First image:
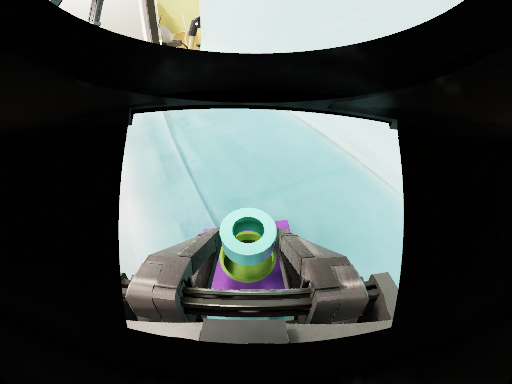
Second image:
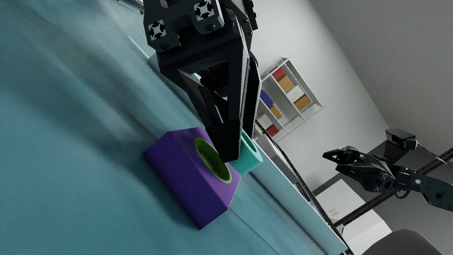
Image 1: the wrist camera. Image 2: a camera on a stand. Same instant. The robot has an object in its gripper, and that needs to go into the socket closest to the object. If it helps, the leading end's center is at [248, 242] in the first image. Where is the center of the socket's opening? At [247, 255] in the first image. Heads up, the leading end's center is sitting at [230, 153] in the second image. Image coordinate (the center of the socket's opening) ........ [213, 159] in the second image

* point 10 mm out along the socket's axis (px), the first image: [247, 250]
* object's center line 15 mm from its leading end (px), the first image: [248, 232]
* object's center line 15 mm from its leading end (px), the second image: [244, 143]
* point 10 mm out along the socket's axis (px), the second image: [222, 152]
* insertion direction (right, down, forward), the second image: [-0.76, 0.63, 0.17]
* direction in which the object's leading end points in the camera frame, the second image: [-0.78, 0.59, 0.19]
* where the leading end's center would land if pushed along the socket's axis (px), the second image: [216, 164]
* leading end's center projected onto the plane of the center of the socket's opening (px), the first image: [248, 250]
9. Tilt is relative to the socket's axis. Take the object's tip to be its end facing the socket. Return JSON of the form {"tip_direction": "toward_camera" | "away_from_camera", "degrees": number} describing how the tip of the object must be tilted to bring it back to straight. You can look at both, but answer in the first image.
{"tip_direction": "away_from_camera", "degrees": 2}
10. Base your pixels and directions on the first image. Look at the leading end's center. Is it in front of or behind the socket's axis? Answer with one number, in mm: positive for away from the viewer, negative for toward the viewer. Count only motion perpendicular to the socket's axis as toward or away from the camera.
5.1
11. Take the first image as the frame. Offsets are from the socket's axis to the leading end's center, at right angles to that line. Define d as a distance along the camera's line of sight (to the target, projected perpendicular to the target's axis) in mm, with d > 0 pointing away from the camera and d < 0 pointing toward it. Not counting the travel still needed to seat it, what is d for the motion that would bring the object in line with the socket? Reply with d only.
-5.1
